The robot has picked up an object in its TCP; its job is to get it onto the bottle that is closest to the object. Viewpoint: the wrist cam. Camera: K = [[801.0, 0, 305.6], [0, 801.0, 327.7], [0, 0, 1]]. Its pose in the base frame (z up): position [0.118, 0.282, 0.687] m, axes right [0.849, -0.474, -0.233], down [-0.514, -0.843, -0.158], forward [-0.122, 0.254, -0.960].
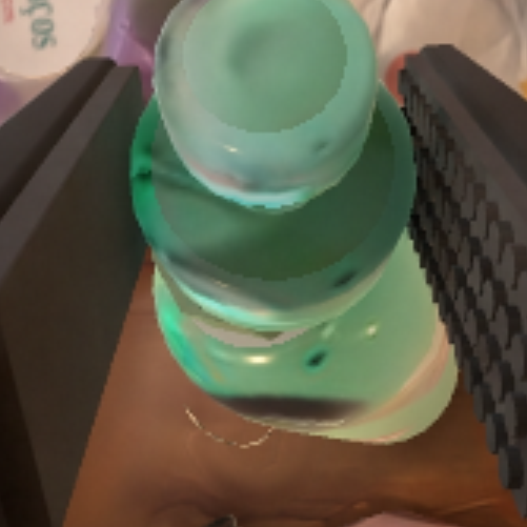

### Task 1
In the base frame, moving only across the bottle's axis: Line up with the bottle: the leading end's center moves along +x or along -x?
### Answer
-x

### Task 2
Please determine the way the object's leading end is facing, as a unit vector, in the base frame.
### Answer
[-0.22, 0.12, -0.97]

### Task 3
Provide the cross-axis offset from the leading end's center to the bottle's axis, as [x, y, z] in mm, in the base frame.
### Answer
[-9.2, 6.0, 0.0]
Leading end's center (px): (276,209)
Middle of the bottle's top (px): (233,238)
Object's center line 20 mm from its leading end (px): (272,154)
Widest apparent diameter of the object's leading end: 248 px
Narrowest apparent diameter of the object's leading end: 237 px
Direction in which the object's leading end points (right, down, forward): [-0.01, 0.16, 0.99]
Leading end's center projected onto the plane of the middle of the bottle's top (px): (302,238)
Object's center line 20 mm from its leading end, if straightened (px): (228,156)
